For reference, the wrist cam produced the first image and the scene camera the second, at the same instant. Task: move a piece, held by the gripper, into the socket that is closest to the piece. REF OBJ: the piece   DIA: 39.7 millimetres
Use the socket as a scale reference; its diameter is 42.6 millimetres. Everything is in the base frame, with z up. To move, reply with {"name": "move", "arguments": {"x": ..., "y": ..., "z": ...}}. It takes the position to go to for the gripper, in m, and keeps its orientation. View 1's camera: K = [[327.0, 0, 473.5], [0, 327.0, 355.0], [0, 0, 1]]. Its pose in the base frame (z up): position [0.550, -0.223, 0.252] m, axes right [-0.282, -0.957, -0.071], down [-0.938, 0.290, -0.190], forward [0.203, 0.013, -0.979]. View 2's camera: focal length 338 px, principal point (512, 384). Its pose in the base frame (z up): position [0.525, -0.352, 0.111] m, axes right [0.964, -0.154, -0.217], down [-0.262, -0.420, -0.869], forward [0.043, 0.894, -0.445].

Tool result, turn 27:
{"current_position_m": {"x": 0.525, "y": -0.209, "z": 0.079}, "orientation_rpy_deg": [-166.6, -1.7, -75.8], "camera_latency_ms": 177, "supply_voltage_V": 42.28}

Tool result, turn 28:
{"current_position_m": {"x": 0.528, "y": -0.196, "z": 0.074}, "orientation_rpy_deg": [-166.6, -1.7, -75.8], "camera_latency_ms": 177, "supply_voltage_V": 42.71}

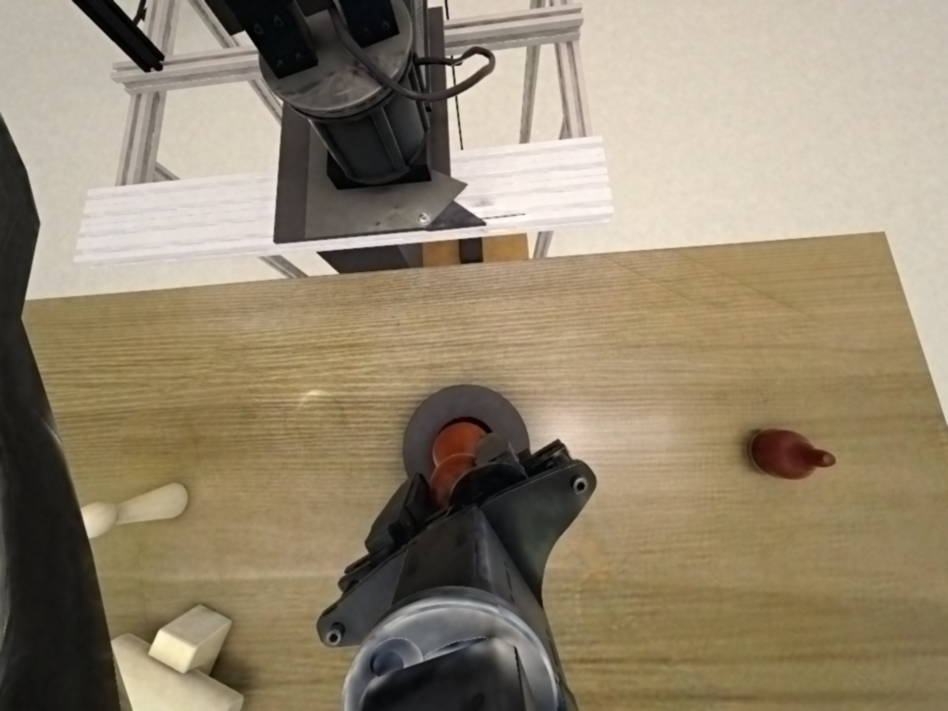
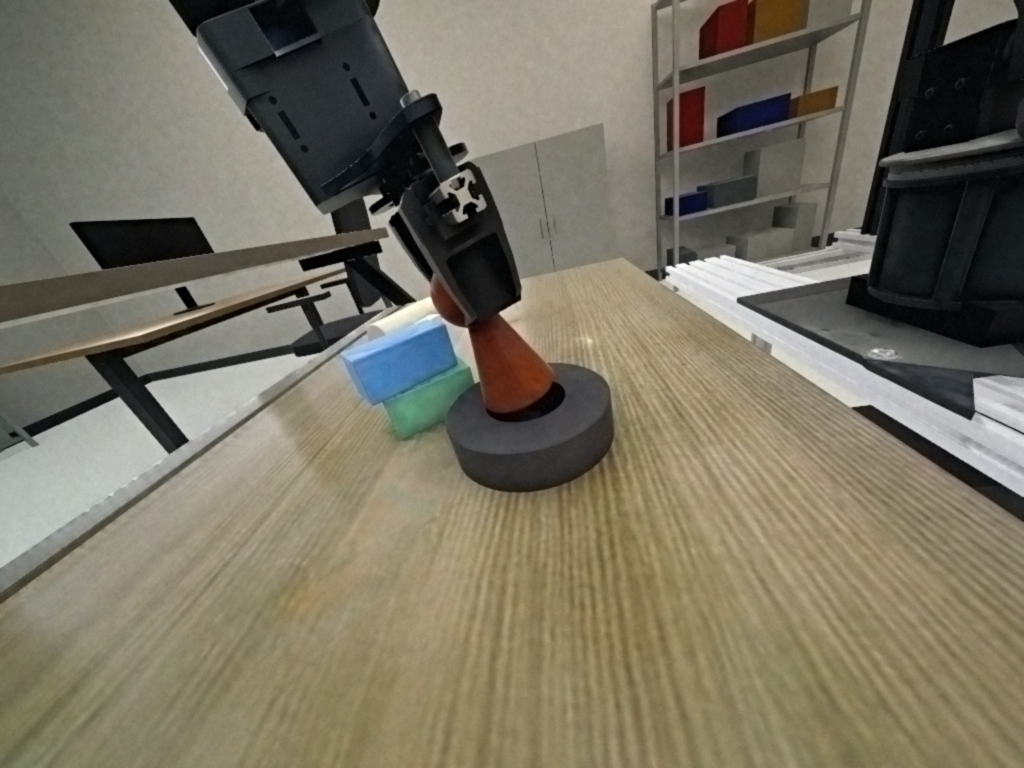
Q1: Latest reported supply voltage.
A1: 42.71 V
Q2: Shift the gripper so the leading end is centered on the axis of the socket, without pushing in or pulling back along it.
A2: {"name": "move", "arguments": {"x": 0.530, "y": -0.197, "z": 0.074}}
